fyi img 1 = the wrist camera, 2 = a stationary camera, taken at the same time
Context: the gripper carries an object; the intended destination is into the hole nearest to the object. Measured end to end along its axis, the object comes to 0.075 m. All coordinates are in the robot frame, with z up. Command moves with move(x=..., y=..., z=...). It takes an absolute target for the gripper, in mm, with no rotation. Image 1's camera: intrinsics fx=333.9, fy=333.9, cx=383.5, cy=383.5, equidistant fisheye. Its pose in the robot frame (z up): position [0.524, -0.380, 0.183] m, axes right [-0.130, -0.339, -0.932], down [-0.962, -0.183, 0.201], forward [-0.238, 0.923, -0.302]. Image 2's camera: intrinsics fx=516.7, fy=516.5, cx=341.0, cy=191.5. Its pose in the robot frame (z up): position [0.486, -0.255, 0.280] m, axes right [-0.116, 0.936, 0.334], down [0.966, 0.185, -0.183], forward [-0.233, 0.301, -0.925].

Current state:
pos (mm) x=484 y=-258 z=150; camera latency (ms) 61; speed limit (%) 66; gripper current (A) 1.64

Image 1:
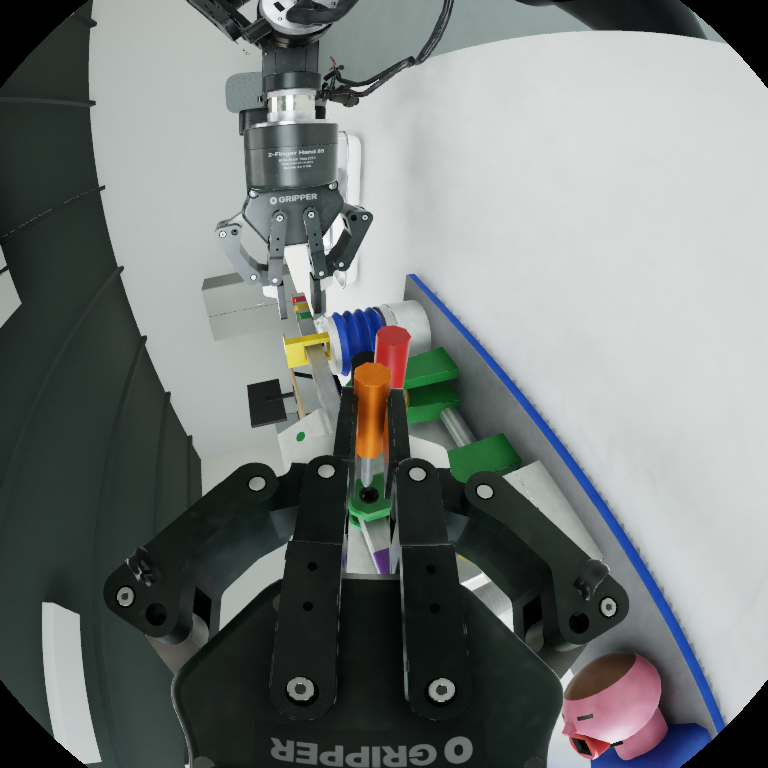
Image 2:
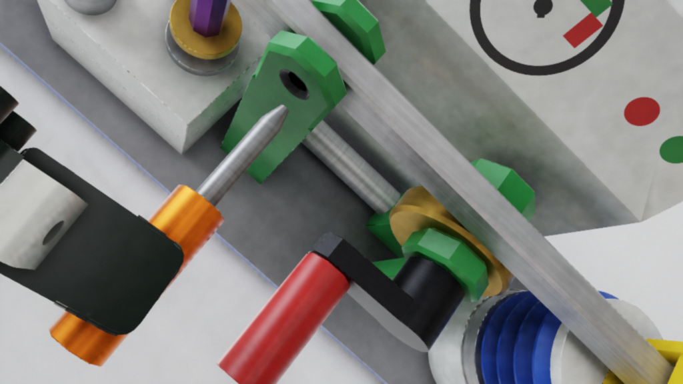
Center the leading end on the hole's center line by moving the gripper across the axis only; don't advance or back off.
move(x=483, y=-260, z=149)
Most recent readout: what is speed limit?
66%
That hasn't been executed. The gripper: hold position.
move(x=484, y=-258, z=150)
